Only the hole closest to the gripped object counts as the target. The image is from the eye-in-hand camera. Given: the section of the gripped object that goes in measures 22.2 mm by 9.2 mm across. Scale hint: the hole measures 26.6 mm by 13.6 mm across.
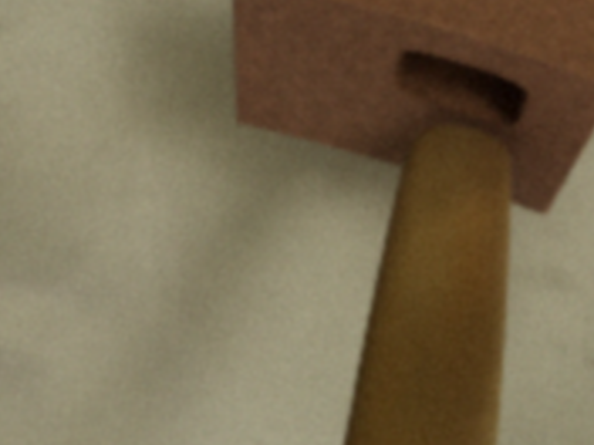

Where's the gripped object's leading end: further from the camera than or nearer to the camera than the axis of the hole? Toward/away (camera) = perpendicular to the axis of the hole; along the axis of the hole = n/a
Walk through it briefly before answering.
Leading end at (460, 141), hole at (458, 87)
Gap along the axis ≈ 3.6 mm
Pushed straight in, it lands at (464, 130)
Its miss has a component of 39.5 px further from the camera
Scale that way ≈ 3.2 px/mm
Offset = 39.5 / 3.2 = 12.3 mm
Answer: further

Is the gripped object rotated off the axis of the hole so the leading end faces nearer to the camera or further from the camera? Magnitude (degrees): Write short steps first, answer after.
If it were straight, the gripped object would be seen about 49° from end-on
It's seen about 41° from end-on
Its tail end leans 49 - 41 = 8° nearer to the camera, so its leading end points further from the camera
Answer: 8° further

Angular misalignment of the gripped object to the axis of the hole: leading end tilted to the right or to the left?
left

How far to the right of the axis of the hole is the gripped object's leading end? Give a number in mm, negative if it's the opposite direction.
+3.8
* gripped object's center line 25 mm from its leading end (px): (450, 224)
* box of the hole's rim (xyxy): [391, 50, 527, 123]
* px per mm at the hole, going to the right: 5.1
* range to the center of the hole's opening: 17.4 cm
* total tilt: 11°
